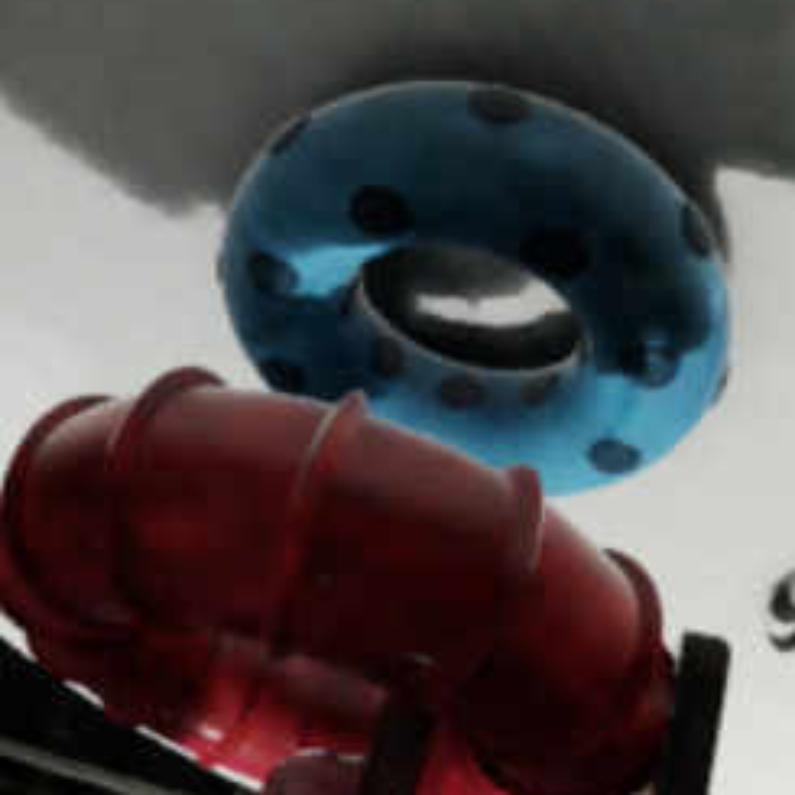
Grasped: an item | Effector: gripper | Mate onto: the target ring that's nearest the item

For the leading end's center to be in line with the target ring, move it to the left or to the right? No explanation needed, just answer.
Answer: right
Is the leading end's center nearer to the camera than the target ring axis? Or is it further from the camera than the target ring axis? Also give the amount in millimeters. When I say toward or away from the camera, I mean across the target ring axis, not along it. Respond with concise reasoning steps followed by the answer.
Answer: Leading end at [352, 560], target ring at [448, 374]
Gap along the axis ≈ 45.5 mm
Pushed straight on, it lands at [432, 334]
Its miss has a component of 33.3 px nearer to the camera
Scale that way ≈ 3.64 px/mm
Offset = 33.3 / 3.64 = 9.1 mm
So: 9.1 mm nearer
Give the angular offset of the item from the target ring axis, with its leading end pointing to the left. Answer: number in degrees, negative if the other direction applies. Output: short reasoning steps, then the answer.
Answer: Leading end at [352, 560]
30 mm back along its center line: [285, 749]
If it were straight, that would be at [289, 750]
The difference has a component of 4.4 px to the left
At about 7.53 px/mm, that's 4.4 / 7.53 = 0.6 mm
Its back end leans asin(0.6 / 30) = 1° that way, so its leading end points to the right
So: -1
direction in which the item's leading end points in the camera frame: [0.24, -0.81, 0.54]
